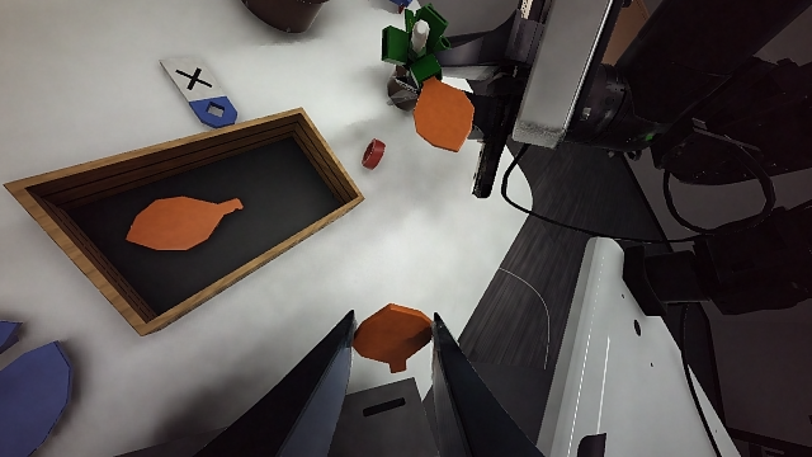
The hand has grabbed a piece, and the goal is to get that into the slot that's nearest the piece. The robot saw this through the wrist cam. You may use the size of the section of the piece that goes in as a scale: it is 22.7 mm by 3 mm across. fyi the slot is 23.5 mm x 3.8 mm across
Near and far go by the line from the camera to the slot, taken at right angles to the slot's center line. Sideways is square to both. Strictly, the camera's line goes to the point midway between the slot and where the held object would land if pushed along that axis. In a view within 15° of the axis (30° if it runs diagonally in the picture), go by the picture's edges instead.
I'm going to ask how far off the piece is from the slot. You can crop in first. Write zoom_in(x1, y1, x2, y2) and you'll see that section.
zoom_in(330, 220, 540, 430)
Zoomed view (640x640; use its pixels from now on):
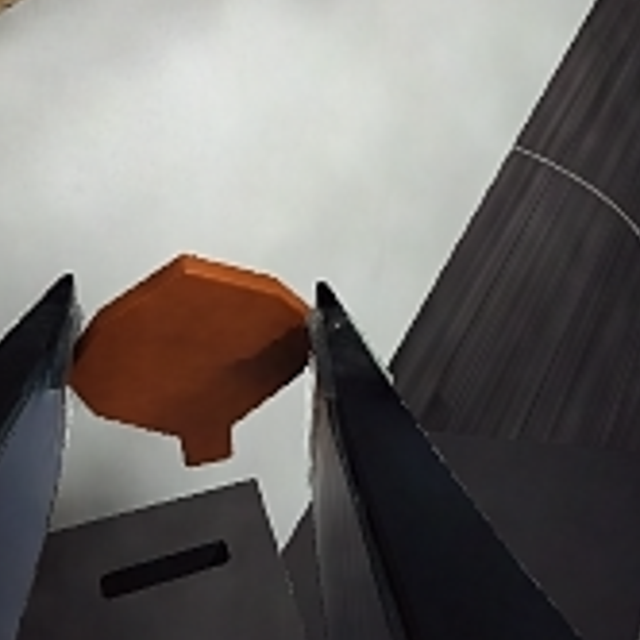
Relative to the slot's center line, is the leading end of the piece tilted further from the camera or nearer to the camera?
Further
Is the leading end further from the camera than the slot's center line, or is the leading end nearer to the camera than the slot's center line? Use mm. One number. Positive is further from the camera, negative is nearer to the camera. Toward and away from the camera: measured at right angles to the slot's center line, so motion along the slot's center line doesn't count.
6
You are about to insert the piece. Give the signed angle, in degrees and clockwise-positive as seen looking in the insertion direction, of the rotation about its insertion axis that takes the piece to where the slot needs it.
-7°
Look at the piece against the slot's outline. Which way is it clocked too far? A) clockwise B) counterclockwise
A
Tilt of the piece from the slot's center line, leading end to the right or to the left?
Right
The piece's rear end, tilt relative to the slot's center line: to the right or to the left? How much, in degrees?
10° left
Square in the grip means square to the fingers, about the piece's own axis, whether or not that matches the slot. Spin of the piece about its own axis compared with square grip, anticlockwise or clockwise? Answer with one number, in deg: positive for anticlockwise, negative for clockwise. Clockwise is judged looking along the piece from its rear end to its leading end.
12
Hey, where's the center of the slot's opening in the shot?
(166, 568)
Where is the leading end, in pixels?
(208, 454)
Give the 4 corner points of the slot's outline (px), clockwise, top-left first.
(99, 575), (224, 539), (231, 561), (103, 601)
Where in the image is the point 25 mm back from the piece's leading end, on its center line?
(199, 388)
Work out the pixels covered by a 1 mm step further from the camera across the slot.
6.4
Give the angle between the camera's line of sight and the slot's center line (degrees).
21
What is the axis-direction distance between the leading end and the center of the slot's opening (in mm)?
29
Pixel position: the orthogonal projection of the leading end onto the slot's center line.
(197, 493)
